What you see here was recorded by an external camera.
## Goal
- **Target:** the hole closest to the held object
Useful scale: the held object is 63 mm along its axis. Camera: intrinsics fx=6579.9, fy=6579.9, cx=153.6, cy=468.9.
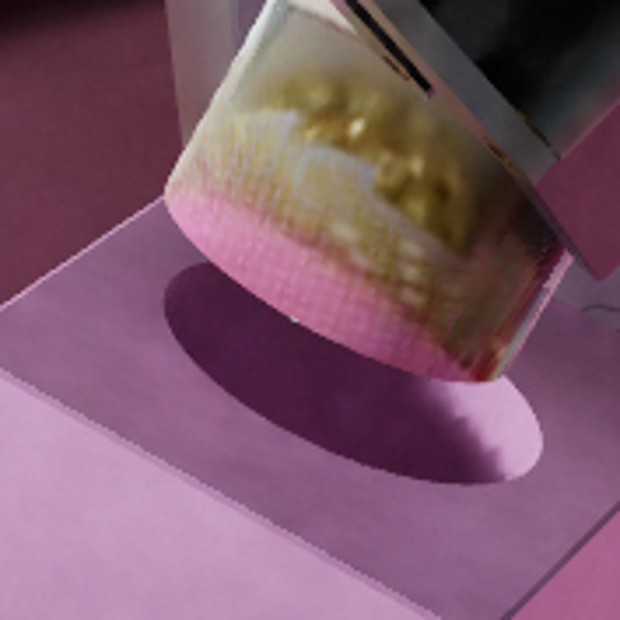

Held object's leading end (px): [334, 281]
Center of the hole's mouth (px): [353, 370]
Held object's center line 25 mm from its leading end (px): [427, 119]
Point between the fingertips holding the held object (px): [505, 86]
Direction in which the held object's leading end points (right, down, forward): [-0.47, 0.83, 0.31]
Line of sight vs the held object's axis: 74°
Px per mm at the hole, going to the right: 7.7
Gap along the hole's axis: 7 mm
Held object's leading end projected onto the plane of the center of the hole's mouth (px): [311, 329]
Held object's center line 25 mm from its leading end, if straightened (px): [413, 117]

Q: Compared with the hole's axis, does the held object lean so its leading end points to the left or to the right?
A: Left

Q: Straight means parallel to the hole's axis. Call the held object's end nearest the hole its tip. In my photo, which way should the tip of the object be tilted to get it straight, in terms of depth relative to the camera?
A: Away from the camera

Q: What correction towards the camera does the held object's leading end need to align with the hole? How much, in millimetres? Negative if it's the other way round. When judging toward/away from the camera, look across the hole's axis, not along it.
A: 6

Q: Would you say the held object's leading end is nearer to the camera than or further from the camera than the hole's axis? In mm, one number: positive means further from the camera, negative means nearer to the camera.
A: 6

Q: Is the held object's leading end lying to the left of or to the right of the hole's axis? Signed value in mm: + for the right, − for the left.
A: -7

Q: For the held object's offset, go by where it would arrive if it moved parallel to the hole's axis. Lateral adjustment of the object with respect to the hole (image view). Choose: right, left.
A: Right
